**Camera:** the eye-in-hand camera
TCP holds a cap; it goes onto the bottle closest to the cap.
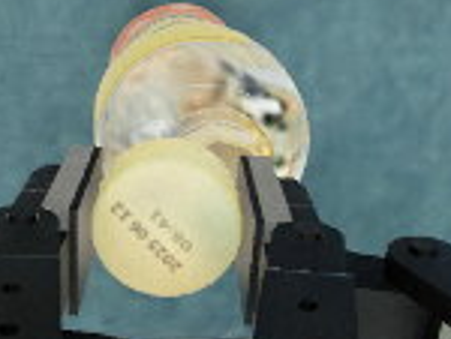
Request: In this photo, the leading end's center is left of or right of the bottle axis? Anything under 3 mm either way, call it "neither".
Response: left
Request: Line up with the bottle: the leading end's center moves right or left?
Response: right
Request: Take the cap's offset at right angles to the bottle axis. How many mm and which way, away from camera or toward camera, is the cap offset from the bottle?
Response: 4 mm toward the camera.
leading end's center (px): (168,204)
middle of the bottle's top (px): (220,185)
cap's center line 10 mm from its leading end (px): (166,220)
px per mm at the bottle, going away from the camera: 3.9
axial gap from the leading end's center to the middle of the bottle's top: 16 mm
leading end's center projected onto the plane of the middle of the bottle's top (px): (165,183)
